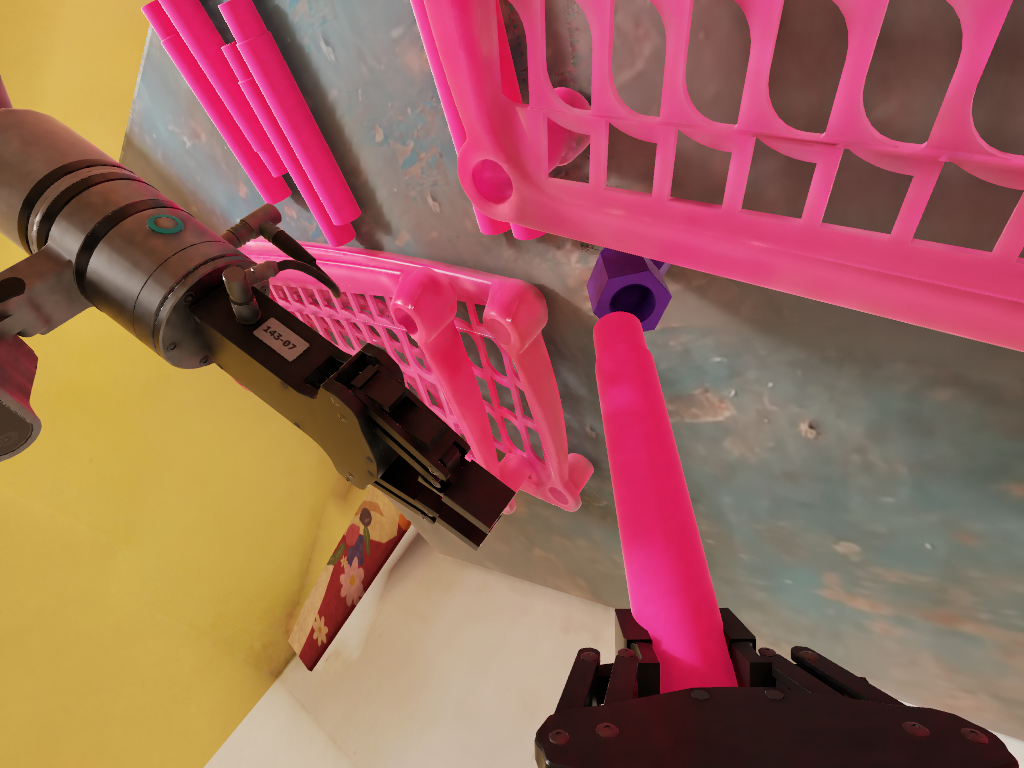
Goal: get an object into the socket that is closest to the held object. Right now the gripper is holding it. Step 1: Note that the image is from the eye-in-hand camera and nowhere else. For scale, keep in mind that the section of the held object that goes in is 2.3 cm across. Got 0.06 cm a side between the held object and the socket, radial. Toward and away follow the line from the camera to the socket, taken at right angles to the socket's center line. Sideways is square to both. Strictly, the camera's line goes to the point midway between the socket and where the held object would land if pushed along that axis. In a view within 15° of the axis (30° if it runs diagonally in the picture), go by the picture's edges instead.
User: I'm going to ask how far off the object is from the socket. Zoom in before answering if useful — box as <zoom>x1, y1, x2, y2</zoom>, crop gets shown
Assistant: <zoom>460, 210, 750, 500</zoom>
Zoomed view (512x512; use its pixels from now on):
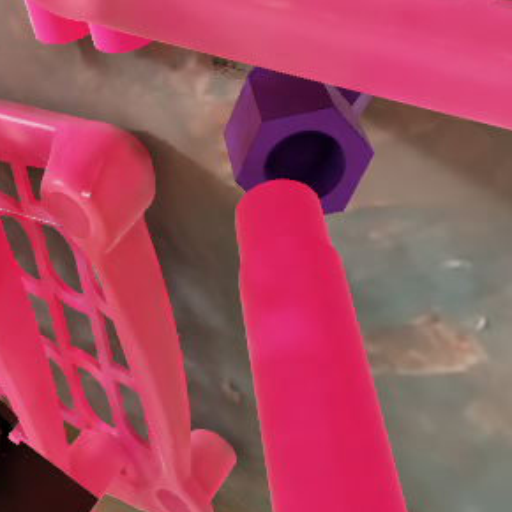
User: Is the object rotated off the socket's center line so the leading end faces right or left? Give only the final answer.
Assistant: right
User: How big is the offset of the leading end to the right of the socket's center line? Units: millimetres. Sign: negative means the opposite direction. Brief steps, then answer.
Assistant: Leading end at (277,211), socket at (304,167)
Gap along the axis ≈ 33.0 mm
Pushed straight in, it lands at (259,154)
Its miss has a component of 38.2 px left
Scale that way ≈ 3.47 px/mm
Offset = 38.2 / 3.47 = 11.0 mm
Answer: -11.0
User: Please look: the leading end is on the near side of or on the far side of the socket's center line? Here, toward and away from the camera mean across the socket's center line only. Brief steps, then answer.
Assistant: Leading end at (277,211), socket at (304,167)
Gap along the axis ≈ 33.0 mm
Pushed straight in, it lands at (259,154)
Its miss has a component of 28.2 px to the near side
Scale that way ≈ 2.95 px/mm
Offset = 28.2 / 2.95 = 9.6 mm
Answer: near side
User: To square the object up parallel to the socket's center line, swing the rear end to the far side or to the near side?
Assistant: near side
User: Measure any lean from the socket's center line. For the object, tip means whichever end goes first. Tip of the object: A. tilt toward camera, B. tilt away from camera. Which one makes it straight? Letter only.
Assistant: B
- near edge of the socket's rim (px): (293,133)
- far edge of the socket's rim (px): (315,200)
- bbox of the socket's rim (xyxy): [263, 130, 345, 203]
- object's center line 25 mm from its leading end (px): (290,275)
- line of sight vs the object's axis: 41°
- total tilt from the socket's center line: 9°
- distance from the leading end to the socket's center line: 14.6 mm
